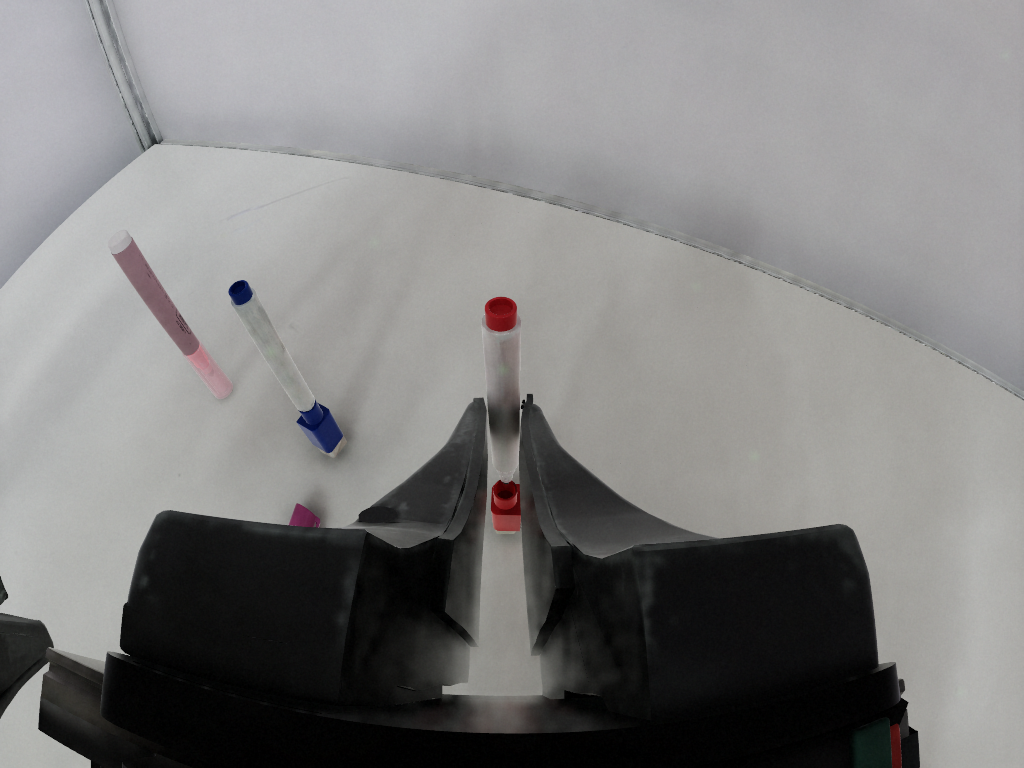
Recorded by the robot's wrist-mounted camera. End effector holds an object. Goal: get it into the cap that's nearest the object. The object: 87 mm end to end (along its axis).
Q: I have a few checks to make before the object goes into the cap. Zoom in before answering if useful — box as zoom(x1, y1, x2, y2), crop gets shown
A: zoom(450, 430, 550, 530)
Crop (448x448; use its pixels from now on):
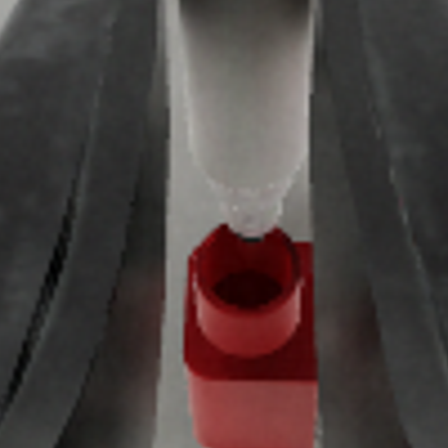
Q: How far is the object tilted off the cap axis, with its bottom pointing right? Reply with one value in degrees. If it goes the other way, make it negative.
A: 1
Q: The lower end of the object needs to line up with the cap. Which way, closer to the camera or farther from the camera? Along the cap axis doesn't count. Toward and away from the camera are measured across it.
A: Closer
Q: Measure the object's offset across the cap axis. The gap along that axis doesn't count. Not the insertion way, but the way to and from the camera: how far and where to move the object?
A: 3 mm closer to the camera
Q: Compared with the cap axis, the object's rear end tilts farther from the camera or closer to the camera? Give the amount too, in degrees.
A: Farther, 5°
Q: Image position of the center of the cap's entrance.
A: (247, 266)
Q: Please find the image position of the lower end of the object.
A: (252, 232)
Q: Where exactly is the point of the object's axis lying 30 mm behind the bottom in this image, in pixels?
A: (245, 40)
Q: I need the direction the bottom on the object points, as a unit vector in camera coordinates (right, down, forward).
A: [0.01, 0.63, 0.78]
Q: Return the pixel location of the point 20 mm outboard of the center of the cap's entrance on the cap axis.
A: (245, 169)
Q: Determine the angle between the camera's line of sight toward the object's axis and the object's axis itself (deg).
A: 27°
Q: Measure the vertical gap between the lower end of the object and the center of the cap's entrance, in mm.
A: 1 mm
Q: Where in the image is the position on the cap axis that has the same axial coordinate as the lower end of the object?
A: (247, 260)
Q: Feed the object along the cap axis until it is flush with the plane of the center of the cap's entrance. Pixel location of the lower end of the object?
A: (252, 237)
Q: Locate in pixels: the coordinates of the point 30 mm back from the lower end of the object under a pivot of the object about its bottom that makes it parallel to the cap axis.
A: (250, 72)
